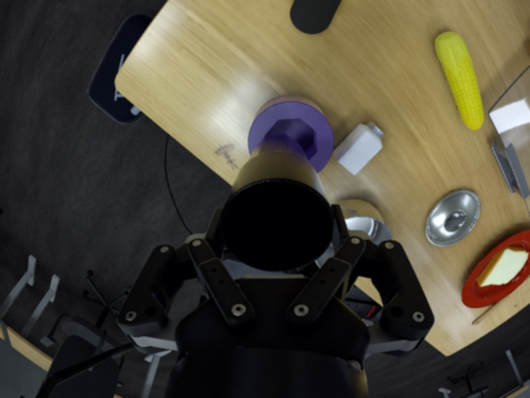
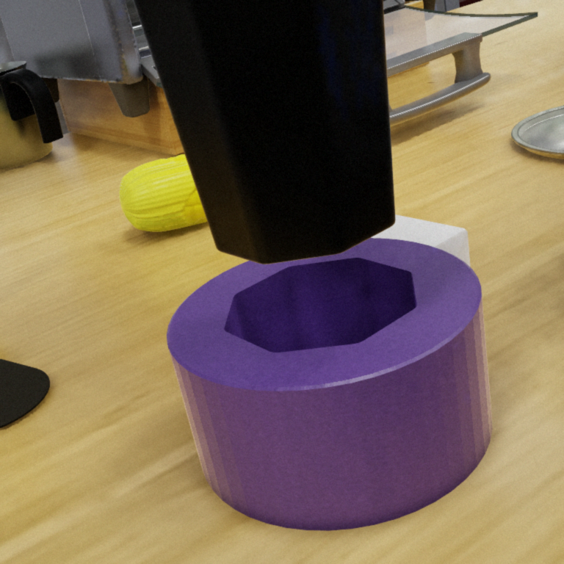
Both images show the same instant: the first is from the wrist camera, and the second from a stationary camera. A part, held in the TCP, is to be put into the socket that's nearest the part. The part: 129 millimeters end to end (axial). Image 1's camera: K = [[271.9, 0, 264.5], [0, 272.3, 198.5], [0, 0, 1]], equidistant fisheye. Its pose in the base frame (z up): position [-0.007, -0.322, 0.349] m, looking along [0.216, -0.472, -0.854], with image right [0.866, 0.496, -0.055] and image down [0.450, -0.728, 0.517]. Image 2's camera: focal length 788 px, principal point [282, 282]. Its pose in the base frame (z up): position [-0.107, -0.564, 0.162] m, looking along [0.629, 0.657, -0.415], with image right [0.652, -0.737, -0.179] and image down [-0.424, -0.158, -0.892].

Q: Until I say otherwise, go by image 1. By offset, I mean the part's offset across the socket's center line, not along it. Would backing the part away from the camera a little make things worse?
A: Yes
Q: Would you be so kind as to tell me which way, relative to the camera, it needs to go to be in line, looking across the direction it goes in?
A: Toward the camera
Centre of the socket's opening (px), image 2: [320, 300]
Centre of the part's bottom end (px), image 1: [277, 156]
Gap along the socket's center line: 31.8 mm
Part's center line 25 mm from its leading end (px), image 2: [290, 141]
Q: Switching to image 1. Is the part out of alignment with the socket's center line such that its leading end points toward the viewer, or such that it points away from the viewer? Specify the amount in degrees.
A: 1 deg away
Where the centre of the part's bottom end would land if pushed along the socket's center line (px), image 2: [324, 322]
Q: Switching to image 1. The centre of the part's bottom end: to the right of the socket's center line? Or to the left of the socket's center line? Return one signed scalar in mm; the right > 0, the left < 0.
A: -15.1
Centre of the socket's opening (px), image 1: [291, 144]
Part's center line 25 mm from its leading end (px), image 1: [277, 166]
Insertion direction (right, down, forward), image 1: [0.06, -0.52, 0.85]
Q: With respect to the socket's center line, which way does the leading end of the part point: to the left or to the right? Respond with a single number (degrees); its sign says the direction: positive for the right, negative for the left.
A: -1
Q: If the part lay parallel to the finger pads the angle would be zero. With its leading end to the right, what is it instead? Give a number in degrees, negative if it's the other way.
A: -1
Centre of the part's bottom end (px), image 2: [306, 226]
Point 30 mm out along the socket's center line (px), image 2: [304, 213]
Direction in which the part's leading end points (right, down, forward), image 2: [0.19, 0.90, 0.40]
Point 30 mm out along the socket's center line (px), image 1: [292, 153]
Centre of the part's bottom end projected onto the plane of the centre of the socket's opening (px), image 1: [278, 146]
